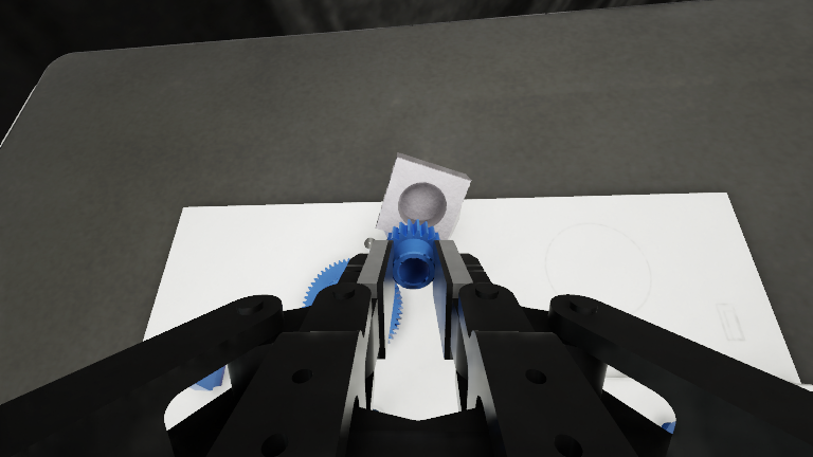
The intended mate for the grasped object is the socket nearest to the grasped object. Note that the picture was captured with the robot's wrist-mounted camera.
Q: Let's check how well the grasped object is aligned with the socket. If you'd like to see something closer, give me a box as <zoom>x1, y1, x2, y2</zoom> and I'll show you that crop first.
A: <zoom>340, 160, 500, 320</zoom>
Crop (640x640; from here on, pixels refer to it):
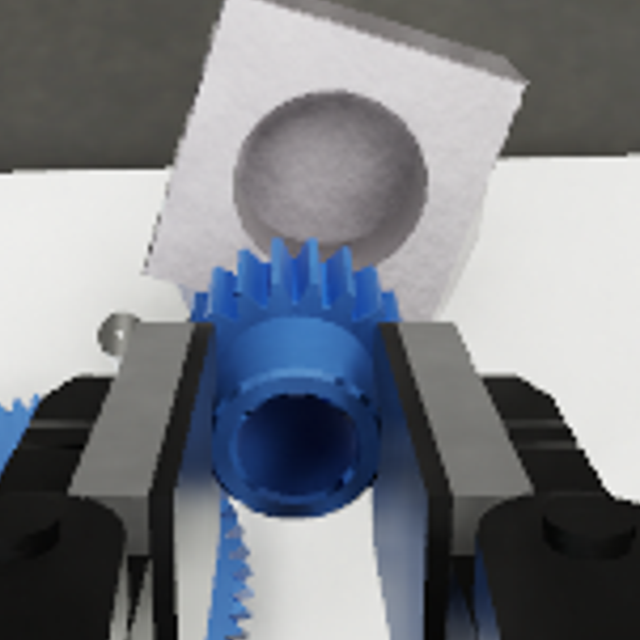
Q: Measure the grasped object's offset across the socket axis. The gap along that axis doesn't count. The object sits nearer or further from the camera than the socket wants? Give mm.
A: Further, 7.0 mm.
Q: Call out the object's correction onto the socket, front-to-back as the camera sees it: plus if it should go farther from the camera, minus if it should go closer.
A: -7.0 mm
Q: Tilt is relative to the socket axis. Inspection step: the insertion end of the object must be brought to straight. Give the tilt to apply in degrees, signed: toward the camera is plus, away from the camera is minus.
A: -4°
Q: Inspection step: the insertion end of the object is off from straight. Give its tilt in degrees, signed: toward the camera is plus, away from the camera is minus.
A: 4°
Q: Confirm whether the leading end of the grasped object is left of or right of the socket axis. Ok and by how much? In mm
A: 5.4 mm left
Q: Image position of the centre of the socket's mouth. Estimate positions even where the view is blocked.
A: [330, 186]
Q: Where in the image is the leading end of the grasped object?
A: [294, 338]
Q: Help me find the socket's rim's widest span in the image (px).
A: 195
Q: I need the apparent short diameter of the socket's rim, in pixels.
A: 185
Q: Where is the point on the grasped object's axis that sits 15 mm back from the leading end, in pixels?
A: [296, 416]
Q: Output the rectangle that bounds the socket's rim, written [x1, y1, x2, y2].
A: [232, 90, 427, 276]
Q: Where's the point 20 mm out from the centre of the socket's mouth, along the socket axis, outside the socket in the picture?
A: [338, 241]
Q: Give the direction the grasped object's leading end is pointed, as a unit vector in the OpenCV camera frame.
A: [0.01, -0.42, 0.91]
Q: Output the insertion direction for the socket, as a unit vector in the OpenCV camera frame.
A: [0.00, -0.36, 0.93]
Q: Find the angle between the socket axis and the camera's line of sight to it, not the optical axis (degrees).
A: 17
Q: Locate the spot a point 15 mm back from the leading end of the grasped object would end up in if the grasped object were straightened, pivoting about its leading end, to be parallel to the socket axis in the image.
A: [297, 406]
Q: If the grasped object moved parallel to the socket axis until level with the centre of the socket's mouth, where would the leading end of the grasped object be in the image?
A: [290, 245]
